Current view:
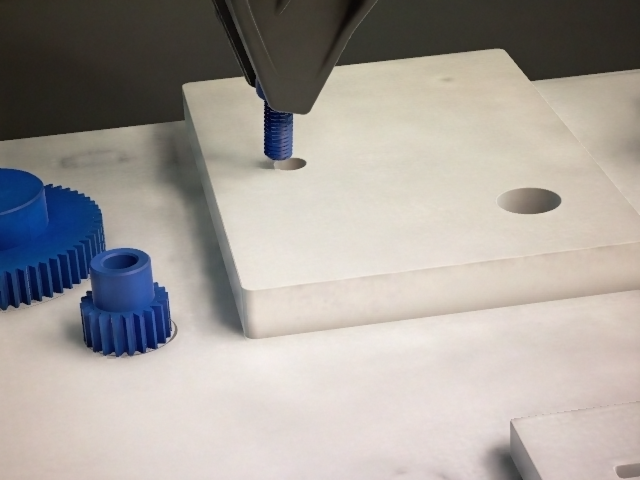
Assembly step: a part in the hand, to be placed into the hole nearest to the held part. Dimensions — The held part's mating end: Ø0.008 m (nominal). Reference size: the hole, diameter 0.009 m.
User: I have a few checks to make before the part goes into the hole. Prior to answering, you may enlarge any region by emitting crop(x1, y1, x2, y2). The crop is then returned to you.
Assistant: crop(190, 90, 310, 210)
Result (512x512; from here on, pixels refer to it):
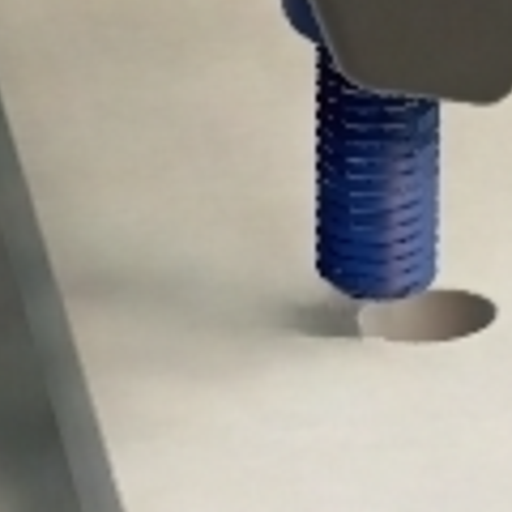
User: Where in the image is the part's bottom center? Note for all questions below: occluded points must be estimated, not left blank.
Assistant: (376, 270)
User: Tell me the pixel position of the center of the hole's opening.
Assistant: (427, 314)
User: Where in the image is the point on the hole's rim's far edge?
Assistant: (425, 288)
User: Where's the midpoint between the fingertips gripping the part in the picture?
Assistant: (372, 42)
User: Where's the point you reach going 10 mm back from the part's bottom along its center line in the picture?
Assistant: (377, 141)
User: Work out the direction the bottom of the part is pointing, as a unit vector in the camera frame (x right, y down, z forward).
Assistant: [-0.02, 0.81, 0.59]
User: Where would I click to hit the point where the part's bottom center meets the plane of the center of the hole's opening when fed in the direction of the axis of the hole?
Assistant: (380, 323)
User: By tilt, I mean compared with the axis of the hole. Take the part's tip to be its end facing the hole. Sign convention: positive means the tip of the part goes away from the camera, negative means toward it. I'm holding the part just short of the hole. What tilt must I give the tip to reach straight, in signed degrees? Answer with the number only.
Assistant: -11
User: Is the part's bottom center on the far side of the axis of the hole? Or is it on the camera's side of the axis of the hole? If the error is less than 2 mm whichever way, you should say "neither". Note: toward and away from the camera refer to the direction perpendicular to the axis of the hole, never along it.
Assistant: neither
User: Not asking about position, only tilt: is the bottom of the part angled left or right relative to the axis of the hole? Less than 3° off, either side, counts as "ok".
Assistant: left
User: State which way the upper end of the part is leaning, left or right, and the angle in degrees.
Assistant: Right, 4 degrees
